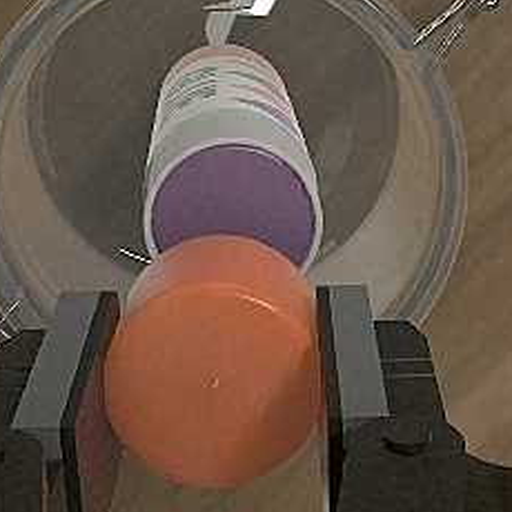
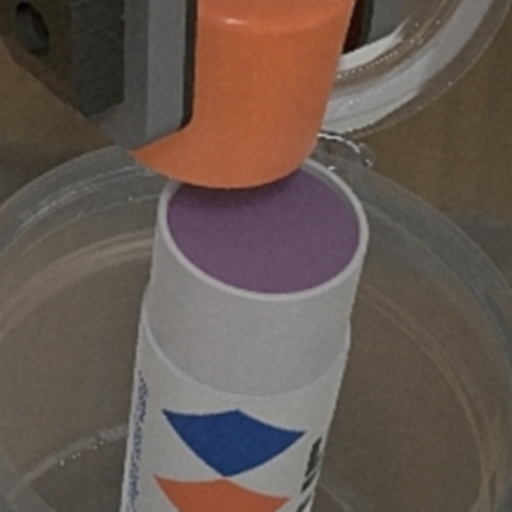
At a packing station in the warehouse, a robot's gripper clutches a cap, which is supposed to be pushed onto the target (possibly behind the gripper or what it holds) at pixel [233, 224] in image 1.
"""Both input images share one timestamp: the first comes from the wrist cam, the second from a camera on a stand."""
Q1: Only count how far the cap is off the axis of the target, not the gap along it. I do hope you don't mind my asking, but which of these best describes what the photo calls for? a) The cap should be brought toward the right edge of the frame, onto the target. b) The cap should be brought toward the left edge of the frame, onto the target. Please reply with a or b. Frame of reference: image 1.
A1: a
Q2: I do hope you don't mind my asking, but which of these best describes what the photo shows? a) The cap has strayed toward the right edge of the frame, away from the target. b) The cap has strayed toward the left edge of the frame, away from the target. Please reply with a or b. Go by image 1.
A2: b
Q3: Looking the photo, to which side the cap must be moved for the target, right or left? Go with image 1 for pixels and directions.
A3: Right
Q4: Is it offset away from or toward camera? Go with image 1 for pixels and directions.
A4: Away
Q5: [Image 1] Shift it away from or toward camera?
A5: Toward
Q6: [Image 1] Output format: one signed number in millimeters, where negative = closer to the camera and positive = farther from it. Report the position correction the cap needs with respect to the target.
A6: -13.3
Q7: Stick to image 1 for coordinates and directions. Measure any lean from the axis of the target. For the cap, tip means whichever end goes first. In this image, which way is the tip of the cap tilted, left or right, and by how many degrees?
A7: Right, 3 degrees
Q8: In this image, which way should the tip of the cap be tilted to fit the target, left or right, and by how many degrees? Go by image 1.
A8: Left, 3 degrees
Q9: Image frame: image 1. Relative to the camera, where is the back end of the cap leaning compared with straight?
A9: Toward the camera
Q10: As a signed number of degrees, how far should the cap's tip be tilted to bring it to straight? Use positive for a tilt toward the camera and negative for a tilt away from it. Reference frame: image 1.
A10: +2°
